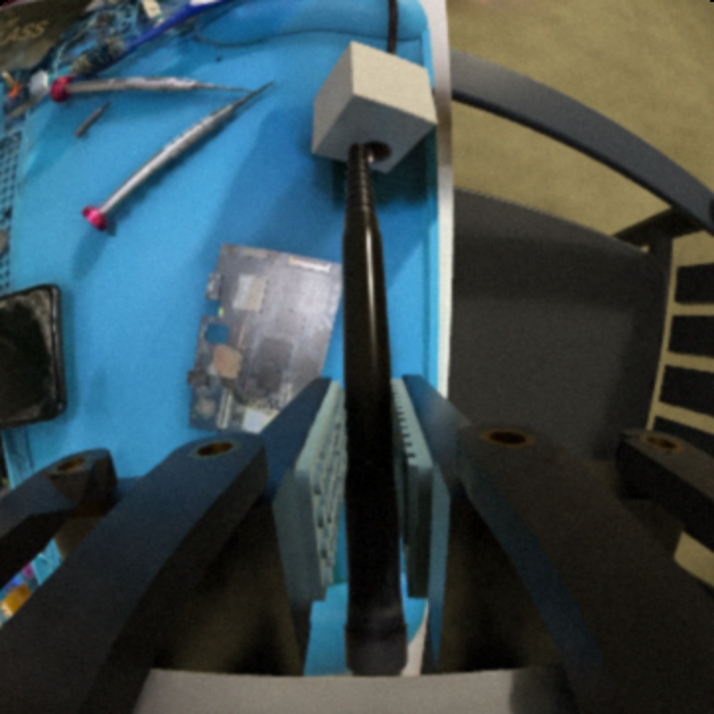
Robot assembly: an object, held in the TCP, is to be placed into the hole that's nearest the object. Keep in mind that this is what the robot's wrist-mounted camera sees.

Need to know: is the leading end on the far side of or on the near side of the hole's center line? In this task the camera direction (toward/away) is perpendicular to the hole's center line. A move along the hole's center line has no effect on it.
near side
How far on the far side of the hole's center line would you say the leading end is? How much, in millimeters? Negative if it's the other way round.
-6
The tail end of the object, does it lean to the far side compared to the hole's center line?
no
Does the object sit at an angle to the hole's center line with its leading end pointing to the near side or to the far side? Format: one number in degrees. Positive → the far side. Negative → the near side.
4
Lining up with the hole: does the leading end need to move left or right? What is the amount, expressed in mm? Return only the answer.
right, 6 mm
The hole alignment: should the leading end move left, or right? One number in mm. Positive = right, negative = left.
6
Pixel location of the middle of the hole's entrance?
(374, 152)
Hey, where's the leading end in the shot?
(357, 147)
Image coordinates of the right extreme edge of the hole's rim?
(390, 151)
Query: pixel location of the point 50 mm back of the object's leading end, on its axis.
(362, 256)
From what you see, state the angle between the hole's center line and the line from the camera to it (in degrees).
47°
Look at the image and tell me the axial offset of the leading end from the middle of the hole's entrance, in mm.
4 mm
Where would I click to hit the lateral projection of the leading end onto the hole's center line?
(375, 158)
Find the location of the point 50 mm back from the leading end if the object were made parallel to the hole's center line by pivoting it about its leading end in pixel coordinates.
(360, 262)
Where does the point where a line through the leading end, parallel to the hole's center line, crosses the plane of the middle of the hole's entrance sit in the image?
(356, 141)
